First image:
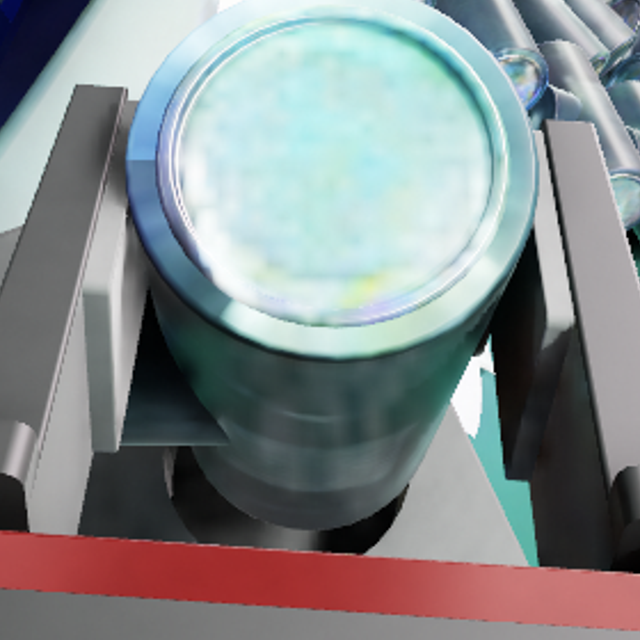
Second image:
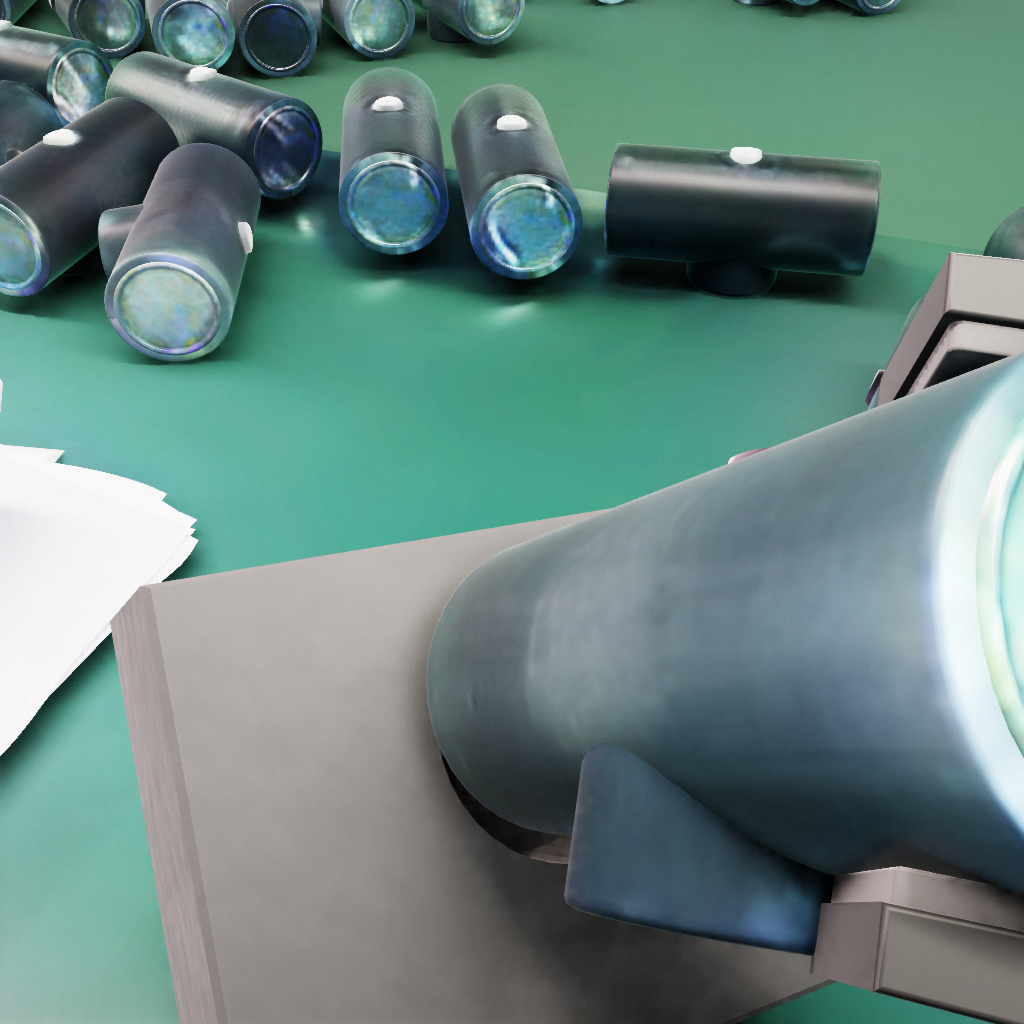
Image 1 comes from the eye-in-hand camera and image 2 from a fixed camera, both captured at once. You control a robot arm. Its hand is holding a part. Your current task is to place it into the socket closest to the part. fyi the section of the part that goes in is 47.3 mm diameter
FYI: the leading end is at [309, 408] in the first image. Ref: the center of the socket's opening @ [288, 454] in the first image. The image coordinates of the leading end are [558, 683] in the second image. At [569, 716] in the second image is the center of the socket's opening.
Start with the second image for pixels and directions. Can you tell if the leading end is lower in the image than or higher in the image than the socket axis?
Higher
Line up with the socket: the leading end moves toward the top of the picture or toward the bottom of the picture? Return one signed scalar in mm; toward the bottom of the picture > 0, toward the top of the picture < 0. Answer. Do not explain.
6
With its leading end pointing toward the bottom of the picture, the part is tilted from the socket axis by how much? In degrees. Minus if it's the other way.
-0.7
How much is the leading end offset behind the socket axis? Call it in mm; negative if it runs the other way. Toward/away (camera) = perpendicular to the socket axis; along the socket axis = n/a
-6
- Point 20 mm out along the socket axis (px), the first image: [290, 428]
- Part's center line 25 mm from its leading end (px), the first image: [312, 371]
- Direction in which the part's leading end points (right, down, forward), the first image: [-0.03, 0.33, 0.94]
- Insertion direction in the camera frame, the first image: [-0.04, 0.33, 0.94]
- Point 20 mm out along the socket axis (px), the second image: [627, 711]
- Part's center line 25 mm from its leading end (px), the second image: [635, 674]
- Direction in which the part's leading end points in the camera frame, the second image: [-0.40, 0.18, 0.90]
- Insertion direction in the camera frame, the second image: [-0.40, 0.19, 0.89]
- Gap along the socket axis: 9 mm
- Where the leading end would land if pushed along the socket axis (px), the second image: [536, 686]
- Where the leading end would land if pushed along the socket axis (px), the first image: [307, 419]
